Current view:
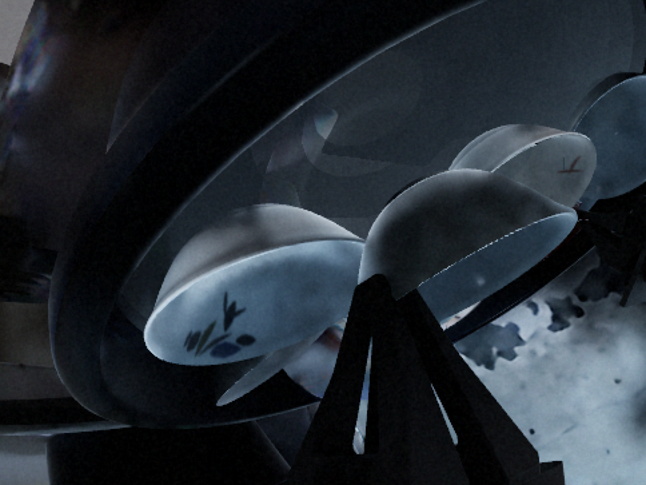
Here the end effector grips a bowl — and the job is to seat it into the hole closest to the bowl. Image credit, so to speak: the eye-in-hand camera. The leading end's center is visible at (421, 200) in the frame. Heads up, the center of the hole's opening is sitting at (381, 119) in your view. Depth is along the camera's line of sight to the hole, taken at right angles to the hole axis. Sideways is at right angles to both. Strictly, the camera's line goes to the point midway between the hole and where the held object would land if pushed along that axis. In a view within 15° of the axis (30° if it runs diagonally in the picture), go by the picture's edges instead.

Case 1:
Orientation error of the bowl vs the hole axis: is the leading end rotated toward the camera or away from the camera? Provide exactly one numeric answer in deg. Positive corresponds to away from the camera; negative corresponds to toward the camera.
-2
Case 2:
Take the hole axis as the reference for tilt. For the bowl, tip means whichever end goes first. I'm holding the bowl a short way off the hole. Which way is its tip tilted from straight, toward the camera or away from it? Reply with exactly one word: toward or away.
toward
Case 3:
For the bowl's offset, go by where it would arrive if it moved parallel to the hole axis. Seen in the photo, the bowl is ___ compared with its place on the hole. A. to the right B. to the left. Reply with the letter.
B
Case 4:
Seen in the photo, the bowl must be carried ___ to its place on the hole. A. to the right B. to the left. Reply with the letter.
A
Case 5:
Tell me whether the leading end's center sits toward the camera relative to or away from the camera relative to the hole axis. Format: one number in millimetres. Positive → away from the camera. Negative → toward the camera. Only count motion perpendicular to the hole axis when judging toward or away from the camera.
8.2
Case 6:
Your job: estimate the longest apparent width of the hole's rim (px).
163 px
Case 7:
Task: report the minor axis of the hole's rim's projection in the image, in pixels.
105 px
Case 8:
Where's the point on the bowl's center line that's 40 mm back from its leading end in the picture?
(463, 272)
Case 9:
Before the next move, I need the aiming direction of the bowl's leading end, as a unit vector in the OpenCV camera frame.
[-0.38, -0.82, 0.43]
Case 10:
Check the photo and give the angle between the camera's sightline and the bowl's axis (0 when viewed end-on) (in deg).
66°
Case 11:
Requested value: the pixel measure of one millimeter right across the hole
1.9
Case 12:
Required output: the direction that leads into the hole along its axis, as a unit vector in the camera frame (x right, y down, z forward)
[-0.40, -0.79, 0.46]
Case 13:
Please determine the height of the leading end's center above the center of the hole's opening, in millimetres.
47.2 mm
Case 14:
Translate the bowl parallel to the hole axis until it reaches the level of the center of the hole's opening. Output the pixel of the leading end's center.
(377, 133)
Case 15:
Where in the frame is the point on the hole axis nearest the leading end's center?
(428, 186)
